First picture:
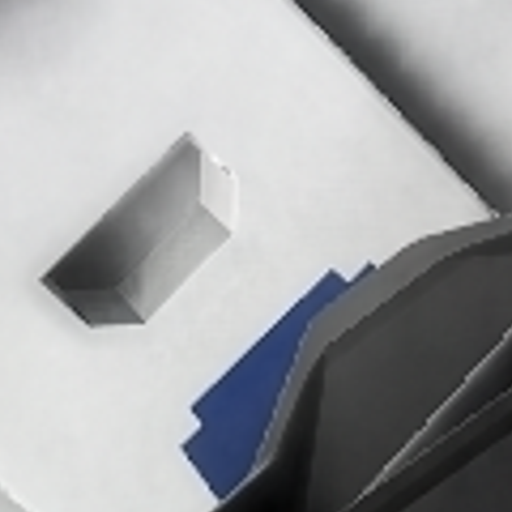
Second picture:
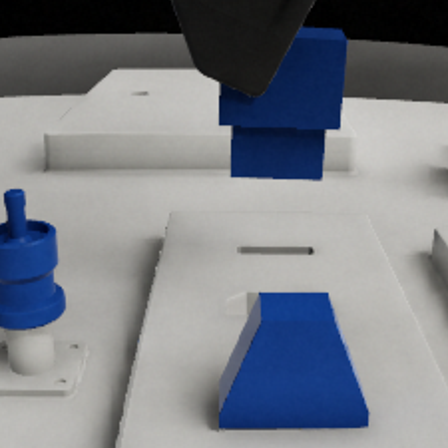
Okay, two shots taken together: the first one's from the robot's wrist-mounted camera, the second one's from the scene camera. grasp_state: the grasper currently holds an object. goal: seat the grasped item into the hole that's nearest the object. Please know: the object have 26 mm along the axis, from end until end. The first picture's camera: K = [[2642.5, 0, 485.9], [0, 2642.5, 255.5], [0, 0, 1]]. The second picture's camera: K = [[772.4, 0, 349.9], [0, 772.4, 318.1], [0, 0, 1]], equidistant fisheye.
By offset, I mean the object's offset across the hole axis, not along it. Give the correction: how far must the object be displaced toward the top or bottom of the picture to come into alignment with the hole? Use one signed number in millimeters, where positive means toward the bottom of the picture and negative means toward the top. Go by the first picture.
-5.3 mm
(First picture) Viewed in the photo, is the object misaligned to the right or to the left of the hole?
Right
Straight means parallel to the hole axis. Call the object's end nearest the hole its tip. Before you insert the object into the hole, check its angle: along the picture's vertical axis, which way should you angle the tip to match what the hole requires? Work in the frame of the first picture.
Up
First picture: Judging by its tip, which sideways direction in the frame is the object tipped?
Right
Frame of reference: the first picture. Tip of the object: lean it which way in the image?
Left
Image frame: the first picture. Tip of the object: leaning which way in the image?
Right
